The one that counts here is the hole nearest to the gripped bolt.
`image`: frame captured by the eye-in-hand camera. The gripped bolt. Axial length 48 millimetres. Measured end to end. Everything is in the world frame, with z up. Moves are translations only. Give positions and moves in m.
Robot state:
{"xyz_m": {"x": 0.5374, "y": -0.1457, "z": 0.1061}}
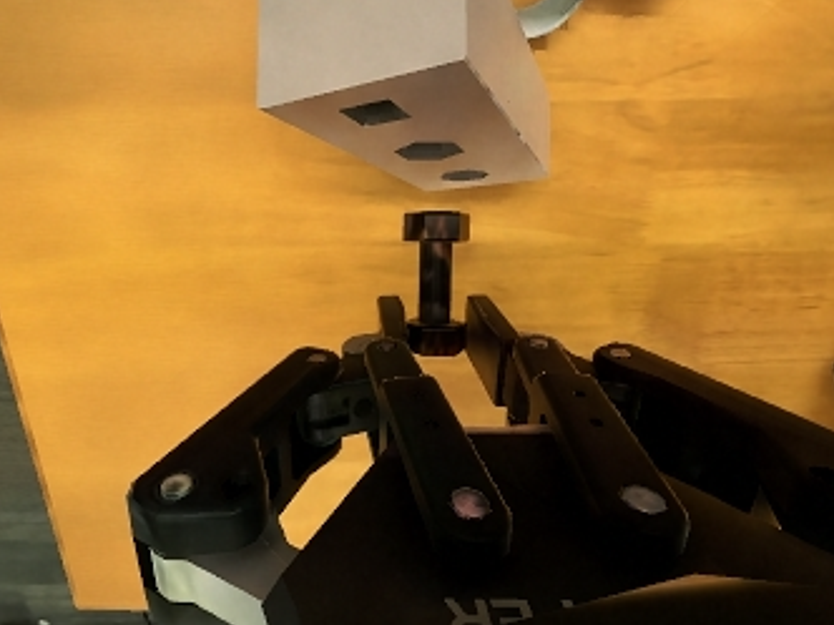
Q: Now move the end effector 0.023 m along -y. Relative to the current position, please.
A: {"x": 0.0000, "y": -0.0230, "z": 0.0000}
